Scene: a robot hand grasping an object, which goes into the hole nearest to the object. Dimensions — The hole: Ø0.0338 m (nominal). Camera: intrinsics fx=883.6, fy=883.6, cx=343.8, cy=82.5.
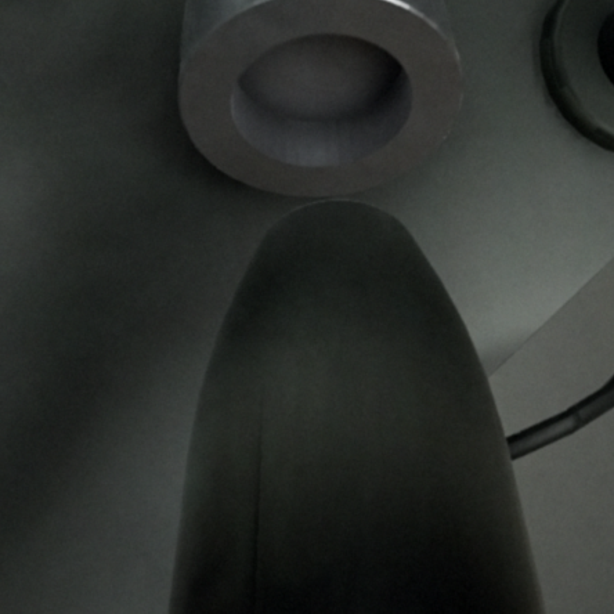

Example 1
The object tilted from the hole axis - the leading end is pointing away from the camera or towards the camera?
away

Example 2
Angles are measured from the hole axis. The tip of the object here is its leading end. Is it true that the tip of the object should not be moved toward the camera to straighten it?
No

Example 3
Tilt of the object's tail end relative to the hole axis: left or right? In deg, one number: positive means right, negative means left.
-1

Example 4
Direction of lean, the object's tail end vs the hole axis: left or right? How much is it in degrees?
left, 1°

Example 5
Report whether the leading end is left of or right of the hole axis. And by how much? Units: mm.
right, 0.1 mm

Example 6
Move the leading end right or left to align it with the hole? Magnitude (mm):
left, 0.1 mm
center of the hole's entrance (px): (322, 104)
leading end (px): (335, 256)
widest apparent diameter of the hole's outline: 183 px
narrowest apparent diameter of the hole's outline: 132 px
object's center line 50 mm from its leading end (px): (353, 575)
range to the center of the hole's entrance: 16.4 cm
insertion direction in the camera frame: [-0.08, -0.67, 0.74]

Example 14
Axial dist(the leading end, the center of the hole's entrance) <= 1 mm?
no
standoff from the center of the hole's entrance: 34.6 mm
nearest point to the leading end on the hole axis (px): (335, 256)
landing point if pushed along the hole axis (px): (322, 104)
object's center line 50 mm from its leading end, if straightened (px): (365, 611)
